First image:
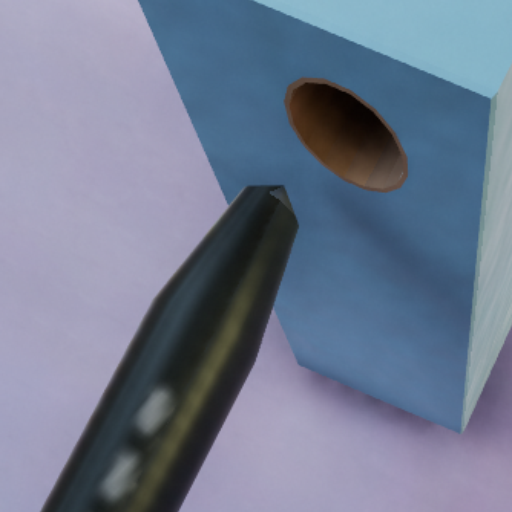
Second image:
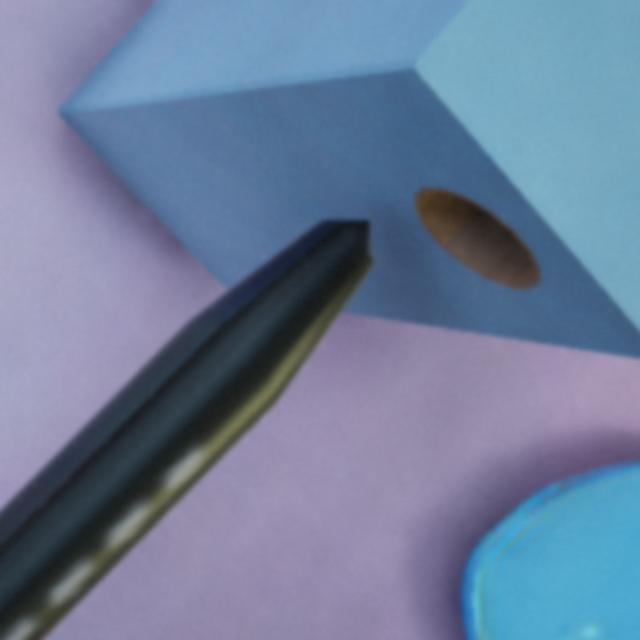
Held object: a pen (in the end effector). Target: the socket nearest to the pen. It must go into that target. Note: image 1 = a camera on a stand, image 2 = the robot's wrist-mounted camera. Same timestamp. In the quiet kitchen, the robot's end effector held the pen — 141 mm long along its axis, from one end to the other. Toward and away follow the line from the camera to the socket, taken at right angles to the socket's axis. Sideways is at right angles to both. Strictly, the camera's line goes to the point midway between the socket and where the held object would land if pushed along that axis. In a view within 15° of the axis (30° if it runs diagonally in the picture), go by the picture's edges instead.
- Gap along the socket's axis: 4 mm
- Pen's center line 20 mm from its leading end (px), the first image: [191, 359]
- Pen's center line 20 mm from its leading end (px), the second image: [205, 387]
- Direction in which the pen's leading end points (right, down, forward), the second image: [0.70, -0.71, -0.01]
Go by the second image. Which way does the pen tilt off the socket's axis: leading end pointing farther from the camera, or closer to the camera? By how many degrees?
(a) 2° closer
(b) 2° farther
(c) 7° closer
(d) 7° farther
a
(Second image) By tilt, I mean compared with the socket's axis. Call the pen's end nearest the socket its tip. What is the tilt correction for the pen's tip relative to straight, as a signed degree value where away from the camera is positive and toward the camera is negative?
+2°
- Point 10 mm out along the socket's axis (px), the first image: [301, 228]
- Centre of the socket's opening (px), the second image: [475, 238]
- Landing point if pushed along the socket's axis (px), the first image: [299, 155]
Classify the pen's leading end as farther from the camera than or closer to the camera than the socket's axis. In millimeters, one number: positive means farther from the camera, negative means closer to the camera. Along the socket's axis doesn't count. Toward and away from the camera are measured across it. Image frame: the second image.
3
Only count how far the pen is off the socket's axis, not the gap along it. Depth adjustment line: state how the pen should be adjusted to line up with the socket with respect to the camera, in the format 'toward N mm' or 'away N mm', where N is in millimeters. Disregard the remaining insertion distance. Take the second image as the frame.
toward 3 mm
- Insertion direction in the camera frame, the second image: [0.66, -0.75, 0.03]
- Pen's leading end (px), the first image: [283, 185]
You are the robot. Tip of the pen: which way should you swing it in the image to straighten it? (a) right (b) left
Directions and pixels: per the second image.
b
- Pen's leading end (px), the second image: [369, 220]
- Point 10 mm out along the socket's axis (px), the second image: [397, 327]
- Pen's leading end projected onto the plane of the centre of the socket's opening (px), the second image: [397, 188]
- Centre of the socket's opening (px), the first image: [347, 139]
